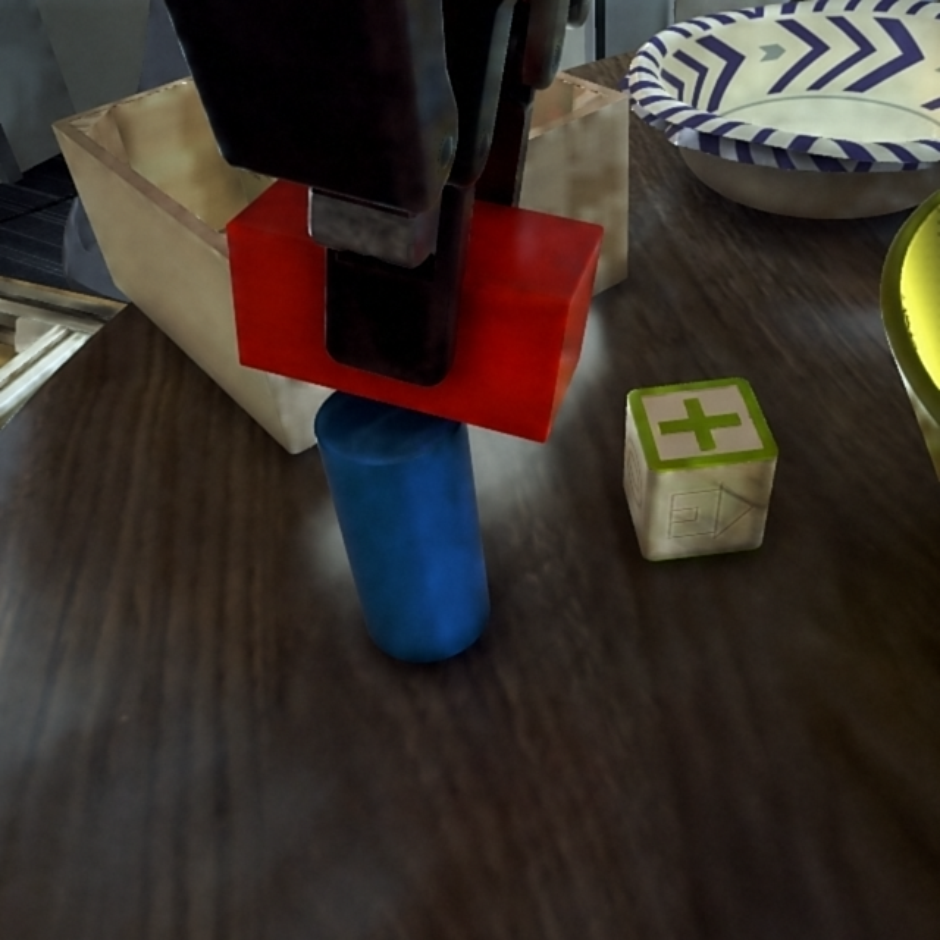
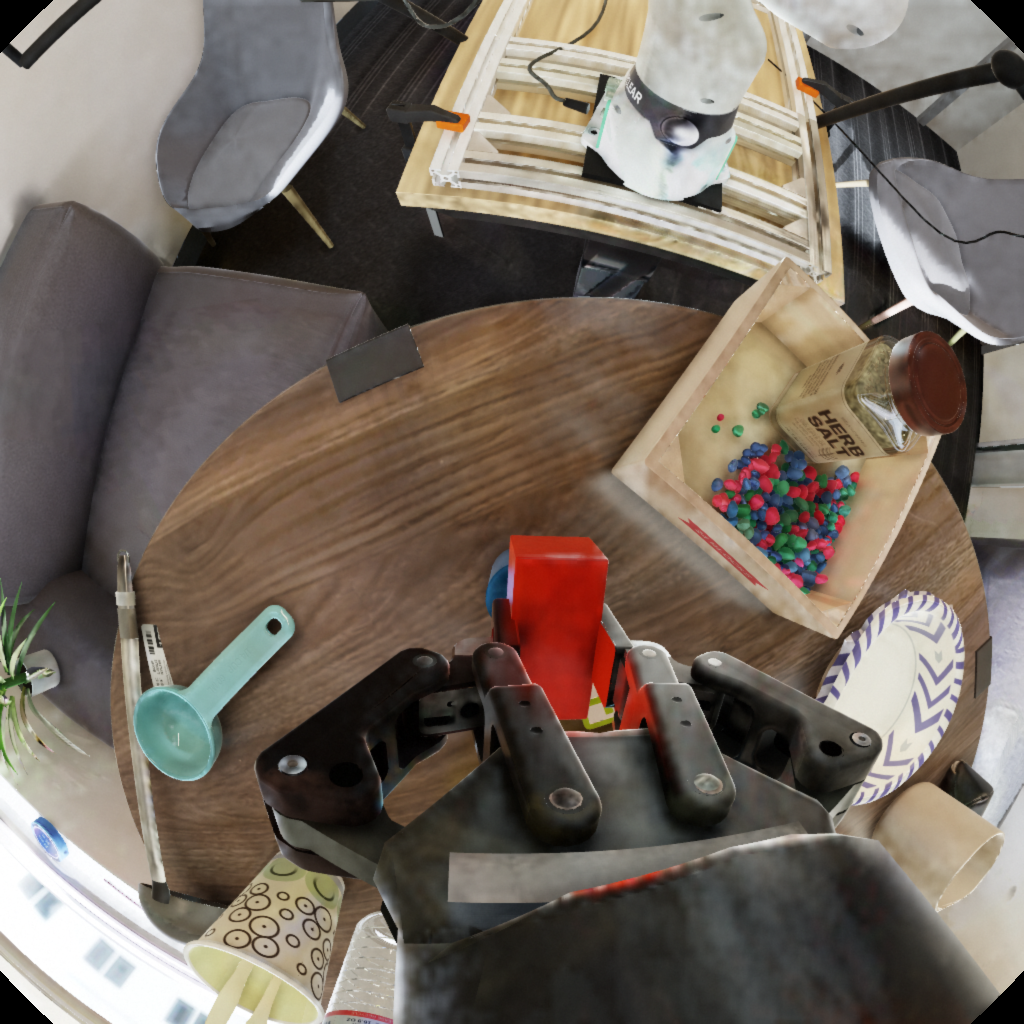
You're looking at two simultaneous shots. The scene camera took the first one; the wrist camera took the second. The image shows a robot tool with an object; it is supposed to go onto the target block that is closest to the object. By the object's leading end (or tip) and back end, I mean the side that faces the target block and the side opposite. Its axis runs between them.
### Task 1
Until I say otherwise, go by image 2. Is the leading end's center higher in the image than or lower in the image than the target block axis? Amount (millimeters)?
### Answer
4 mm lower

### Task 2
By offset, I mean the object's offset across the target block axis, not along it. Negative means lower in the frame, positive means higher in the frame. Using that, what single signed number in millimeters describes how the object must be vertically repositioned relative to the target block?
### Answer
+4 mm

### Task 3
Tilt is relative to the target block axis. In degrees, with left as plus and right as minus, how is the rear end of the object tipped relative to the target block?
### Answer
-4°

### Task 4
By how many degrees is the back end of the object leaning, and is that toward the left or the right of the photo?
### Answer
4°, toward the right.

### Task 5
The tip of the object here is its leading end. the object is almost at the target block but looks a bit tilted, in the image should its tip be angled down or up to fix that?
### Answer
its tip should be angled down.

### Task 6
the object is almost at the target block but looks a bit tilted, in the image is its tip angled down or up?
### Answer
its tip is angled up.

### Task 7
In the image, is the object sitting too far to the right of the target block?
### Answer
Yes

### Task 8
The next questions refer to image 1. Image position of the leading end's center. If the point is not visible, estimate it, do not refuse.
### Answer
(413, 362)

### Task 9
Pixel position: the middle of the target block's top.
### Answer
(388, 414)

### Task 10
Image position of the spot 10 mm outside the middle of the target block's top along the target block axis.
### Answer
(380, 372)

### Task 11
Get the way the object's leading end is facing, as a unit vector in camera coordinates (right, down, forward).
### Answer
[-0.09, 0.75, 0.65]

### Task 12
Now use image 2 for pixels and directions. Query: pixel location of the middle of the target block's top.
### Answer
(522, 598)

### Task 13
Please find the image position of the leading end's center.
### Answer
(544, 611)

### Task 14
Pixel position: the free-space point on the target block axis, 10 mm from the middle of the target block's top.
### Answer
(523, 604)

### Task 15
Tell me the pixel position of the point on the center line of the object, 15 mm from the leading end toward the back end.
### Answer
(550, 628)

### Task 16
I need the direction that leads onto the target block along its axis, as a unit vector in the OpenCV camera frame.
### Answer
[-0.01, -0.03, 1.00]

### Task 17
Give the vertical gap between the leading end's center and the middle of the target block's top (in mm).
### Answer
7

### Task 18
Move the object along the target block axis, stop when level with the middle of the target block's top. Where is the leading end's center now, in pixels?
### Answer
(543, 607)

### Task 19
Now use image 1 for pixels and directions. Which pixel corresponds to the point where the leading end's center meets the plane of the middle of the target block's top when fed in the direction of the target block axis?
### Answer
(418, 390)
